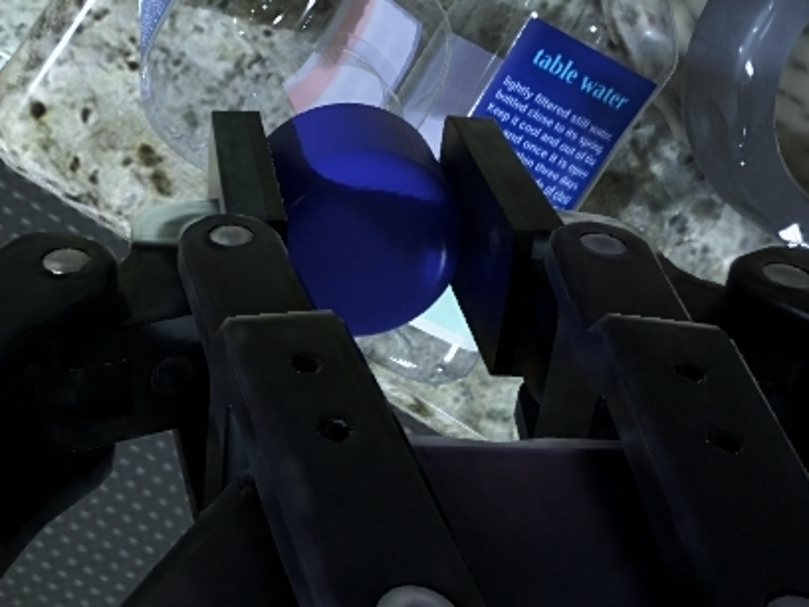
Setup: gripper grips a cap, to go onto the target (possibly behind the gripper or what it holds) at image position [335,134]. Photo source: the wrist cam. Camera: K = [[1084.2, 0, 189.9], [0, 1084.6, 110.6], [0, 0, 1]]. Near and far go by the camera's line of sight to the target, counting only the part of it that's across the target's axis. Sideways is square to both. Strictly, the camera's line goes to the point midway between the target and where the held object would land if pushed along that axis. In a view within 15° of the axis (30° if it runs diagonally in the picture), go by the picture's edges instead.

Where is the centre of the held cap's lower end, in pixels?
(340, 192)

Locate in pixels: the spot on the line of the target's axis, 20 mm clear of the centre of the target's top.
(357, 171)

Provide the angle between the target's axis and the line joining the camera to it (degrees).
20.5

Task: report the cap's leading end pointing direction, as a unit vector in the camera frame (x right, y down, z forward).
[-0.03, -0.40, 0.91]

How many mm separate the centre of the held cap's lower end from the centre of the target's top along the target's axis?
25.0 mm

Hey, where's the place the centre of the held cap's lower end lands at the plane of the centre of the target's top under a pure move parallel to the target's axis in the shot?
(314, 143)

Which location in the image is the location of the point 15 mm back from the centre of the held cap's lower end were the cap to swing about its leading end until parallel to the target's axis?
(359, 229)

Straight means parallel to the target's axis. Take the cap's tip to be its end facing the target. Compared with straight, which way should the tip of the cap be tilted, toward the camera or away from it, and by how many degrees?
Away from the camera, 5.9°

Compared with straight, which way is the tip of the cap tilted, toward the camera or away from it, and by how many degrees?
Toward the camera, 5.9°

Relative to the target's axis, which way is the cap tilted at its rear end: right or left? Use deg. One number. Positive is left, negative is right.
4.7

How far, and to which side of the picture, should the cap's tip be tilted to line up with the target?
4.7° to the left

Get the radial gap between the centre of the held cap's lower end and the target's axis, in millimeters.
4.1
